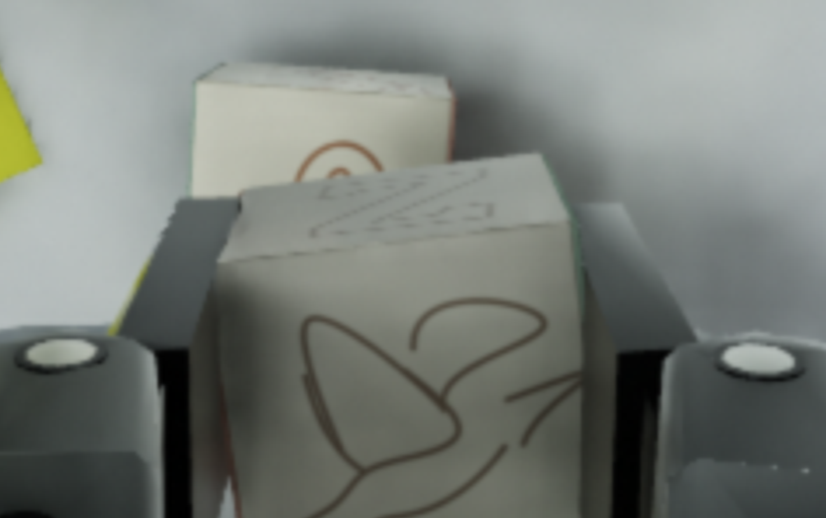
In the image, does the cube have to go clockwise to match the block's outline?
Yes.
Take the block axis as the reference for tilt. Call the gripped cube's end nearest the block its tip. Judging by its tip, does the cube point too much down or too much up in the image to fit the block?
up
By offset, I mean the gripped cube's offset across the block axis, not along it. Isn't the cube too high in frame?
No
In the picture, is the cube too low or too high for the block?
It's too low in the picture.
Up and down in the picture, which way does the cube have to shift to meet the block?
Up
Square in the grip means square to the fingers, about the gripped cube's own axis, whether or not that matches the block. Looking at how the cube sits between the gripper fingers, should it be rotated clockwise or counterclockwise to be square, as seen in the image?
Clockwise
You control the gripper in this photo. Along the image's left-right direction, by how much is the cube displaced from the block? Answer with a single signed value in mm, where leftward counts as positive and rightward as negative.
-10.9 mm
